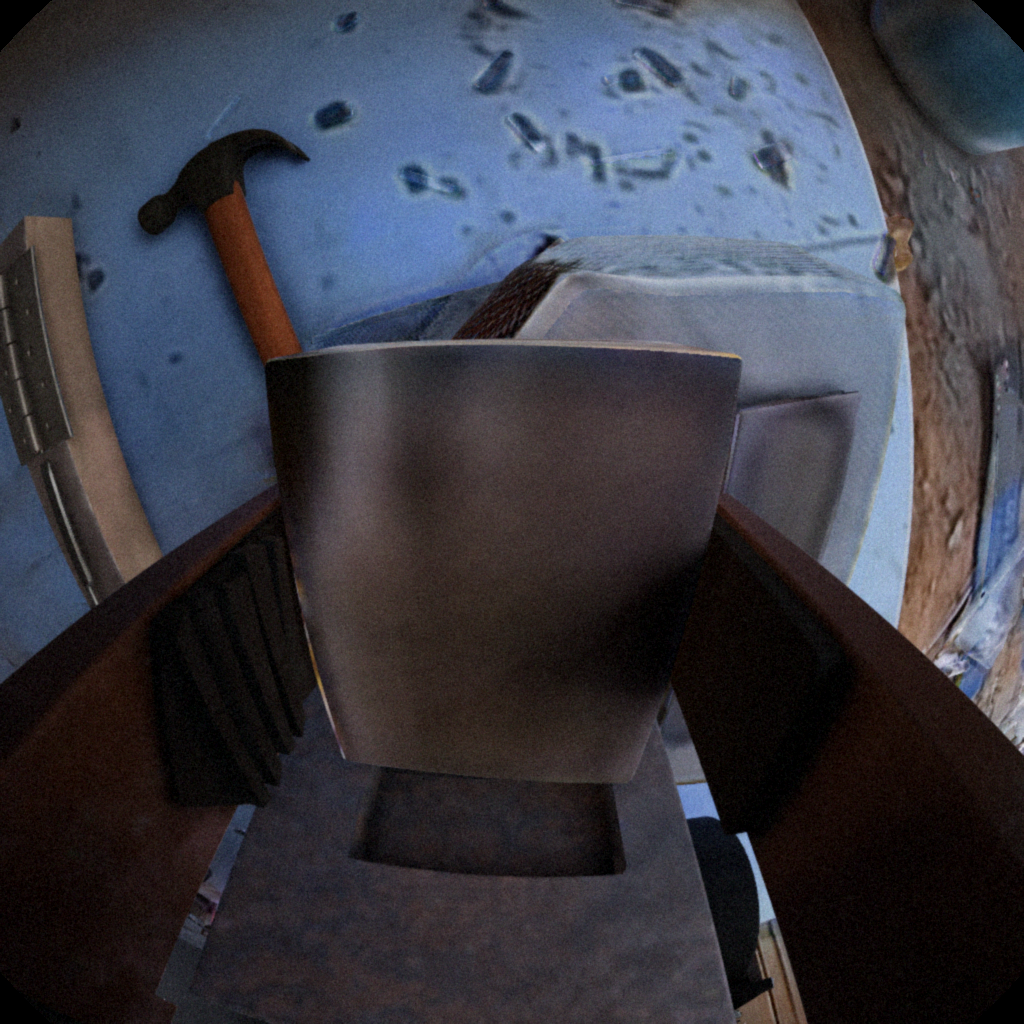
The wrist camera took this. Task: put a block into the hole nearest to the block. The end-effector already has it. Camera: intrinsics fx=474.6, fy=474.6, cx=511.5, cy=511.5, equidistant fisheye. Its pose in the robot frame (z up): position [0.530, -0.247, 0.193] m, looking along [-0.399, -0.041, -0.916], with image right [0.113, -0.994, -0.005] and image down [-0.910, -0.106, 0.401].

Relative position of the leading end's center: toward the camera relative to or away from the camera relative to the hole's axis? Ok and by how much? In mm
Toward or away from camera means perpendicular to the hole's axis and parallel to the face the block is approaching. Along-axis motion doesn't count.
5.4 mm away
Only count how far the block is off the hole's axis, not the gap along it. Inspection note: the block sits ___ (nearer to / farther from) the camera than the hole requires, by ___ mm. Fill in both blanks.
Farther from, 5.4 mm
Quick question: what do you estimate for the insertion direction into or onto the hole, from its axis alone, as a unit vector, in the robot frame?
[-1.00, -0.09, 0.00]
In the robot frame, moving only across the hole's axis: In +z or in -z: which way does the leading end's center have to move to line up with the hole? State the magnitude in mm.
5.5 mm +z
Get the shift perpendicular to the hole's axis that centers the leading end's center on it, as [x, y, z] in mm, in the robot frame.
[-0.1, 0.6, 5.5]
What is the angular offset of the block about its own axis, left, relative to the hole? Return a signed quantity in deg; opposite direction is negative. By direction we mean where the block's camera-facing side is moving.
+1
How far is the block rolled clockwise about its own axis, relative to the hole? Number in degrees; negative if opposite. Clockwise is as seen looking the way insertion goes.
+1
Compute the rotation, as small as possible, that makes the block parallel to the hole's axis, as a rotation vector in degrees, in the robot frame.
[0, -1, 1]
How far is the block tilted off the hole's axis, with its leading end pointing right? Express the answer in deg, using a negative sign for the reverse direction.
-1
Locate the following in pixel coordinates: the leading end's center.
(491, 728)
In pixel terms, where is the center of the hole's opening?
(488, 812)
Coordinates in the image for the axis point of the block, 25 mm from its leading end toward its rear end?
(493, 622)
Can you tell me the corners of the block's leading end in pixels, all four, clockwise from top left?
(379, 672), (611, 682), (633, 784), (346, 771)
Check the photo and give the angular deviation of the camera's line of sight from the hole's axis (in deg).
30
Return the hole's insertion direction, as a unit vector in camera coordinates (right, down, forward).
[-0.03, 0.92, 0.40]
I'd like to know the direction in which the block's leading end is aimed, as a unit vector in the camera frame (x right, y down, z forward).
[-0.04, 0.92, 0.39]
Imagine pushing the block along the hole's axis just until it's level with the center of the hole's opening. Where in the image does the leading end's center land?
(491, 792)
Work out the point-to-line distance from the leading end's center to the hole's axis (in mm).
5.5
